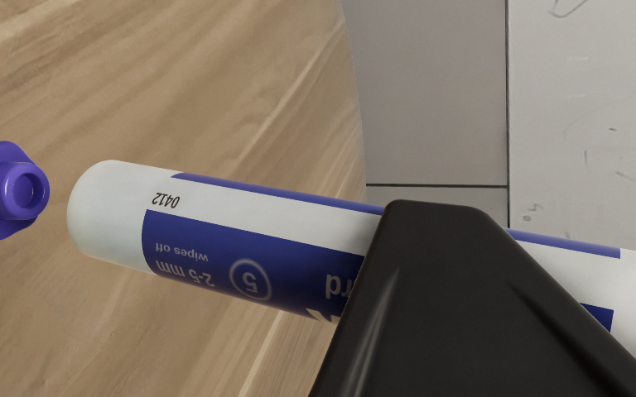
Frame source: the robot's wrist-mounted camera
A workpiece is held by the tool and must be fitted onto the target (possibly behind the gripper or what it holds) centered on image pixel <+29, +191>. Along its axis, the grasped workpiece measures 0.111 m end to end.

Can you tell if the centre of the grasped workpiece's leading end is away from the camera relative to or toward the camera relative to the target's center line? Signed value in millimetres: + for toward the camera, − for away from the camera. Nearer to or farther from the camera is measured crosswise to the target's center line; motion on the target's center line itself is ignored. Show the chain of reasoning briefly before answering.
Leading end at (106, 208), target at (29, 191)
Gap along the axis ≈ 18.8 mm
Pushed straight on, it lands at (27, 206)
Its miss has a component of 1.3 px toward the camera
Scale that way ≈ 4.43 px/mm
Offset = 1.3 / 4.43 = 0.3 mm
So: +0.3

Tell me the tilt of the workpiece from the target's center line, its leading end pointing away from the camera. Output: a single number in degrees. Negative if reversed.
+4

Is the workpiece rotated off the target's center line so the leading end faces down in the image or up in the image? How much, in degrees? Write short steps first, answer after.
Leading end at (106, 208)
50 mm back along its center line: (370, 268)
If it were straight, that would be at (381, 219)
The difference has a component of 48.0 px down in the image
At about 7.02 px/mm, that's 48.0 / 7.02 = 6.8 mm
Its tail end leans asin(6.8 / 50) = 8° that way, so its leading end points up in the image
So: Up, 8°

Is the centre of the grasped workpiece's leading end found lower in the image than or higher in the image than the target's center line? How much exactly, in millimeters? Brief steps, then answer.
Leading end at (106, 208), target at (29, 191)
Gap along the axis ≈ 18.8 mm
Pushed straight on, it lands at (27, 206)
Its miss has a component of 14.9 px down in the image
Scale that way ≈ 5.29 px/mm
Offset = 14.9 / 5.29 = 2.8 mm
So: Lower, 2.8 mm
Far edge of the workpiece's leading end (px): (141, 209)
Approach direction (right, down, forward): [-0.93, -0.02, 0.36]
